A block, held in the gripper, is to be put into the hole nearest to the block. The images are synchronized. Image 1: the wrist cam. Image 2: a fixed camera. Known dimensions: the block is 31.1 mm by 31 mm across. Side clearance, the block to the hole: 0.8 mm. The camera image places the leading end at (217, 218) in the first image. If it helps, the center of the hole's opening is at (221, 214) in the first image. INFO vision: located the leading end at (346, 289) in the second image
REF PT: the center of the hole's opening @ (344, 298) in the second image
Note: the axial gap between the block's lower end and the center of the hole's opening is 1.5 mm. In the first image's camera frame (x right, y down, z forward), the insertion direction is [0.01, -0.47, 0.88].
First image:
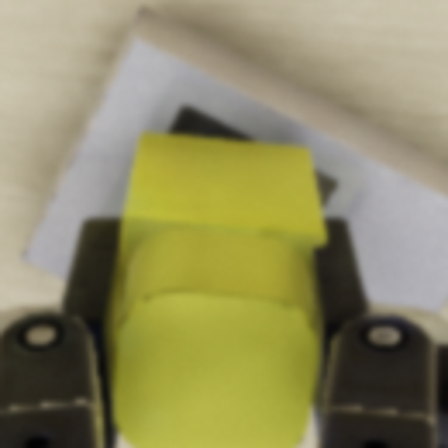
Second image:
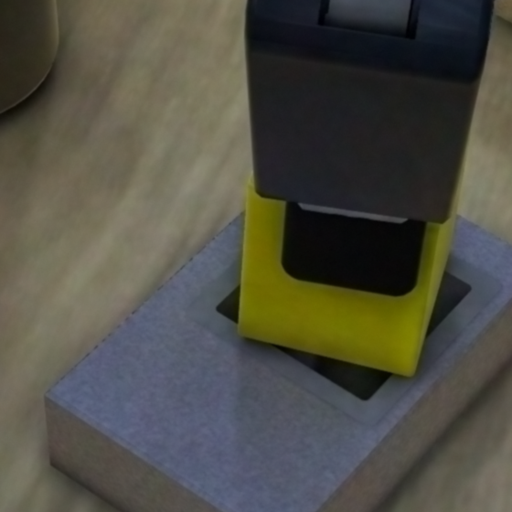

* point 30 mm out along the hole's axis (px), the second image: (354, 179)
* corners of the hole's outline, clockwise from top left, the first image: (183, 102), (340, 182), (255, 316), (105, 246)
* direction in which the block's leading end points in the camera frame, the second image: [-0.10, 0.66, 0.75]
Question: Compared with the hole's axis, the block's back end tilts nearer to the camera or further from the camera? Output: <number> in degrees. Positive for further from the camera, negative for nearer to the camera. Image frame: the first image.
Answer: -2
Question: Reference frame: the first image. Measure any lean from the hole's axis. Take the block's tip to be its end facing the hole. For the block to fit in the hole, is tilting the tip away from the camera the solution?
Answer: No
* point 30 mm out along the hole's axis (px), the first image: (220, 292)
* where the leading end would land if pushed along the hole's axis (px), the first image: (217, 214)
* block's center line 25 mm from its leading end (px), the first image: (216, 278)
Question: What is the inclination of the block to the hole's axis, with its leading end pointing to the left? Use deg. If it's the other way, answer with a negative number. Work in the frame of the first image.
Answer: 0
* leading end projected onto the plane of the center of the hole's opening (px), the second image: (345, 295)
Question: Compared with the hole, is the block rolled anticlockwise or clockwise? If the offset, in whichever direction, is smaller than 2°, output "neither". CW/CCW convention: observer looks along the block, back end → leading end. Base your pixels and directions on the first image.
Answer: anticlockwise
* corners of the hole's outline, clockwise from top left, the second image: (213, 309), (325, 202), (473, 287), (365, 402)
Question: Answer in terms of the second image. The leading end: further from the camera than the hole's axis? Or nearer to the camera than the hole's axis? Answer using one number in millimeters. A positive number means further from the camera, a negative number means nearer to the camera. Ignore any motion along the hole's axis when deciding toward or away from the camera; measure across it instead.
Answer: 0.7
